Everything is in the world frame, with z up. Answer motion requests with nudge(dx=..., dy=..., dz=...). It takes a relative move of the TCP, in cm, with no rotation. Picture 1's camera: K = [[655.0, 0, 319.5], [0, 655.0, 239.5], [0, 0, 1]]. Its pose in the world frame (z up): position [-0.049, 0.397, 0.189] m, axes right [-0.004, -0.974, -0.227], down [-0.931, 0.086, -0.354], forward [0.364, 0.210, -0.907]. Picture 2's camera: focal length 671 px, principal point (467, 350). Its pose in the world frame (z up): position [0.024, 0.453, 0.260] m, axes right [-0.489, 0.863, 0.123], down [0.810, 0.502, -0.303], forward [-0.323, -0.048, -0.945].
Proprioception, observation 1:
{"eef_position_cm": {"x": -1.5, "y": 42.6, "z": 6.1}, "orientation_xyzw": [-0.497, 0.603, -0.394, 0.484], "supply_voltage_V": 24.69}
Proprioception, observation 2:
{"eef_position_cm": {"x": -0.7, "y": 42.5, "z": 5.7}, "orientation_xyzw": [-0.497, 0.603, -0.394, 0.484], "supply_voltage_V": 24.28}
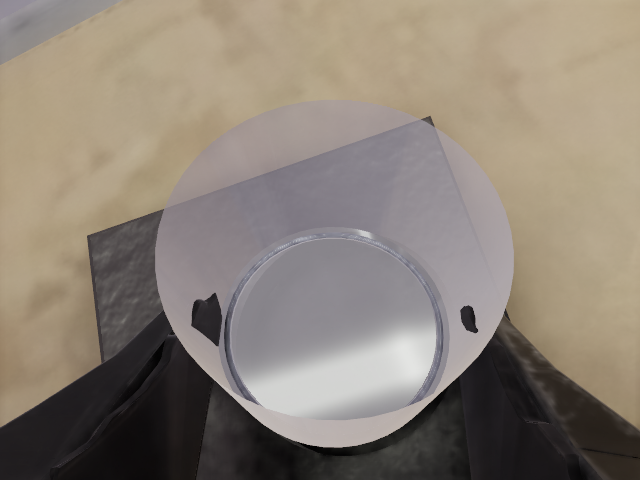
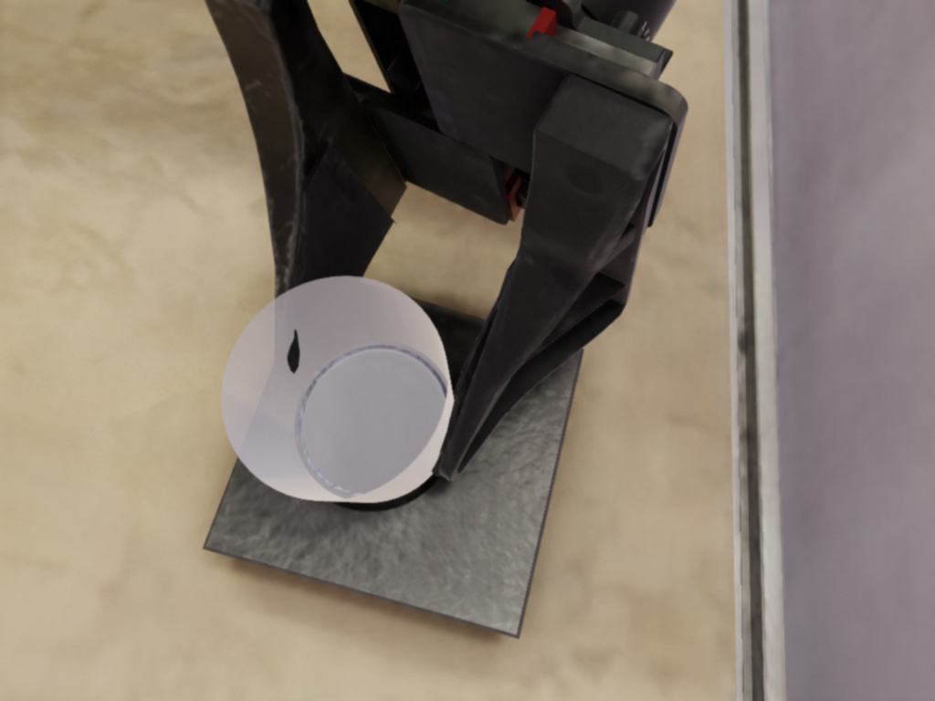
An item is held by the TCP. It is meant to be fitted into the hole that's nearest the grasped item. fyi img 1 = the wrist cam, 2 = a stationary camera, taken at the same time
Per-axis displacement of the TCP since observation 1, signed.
{"x": 0.8, "y": -0.1, "z": -0.4}
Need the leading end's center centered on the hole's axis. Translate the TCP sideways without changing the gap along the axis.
nudge(dx=0.1, dy=0.0, dz=0.0)
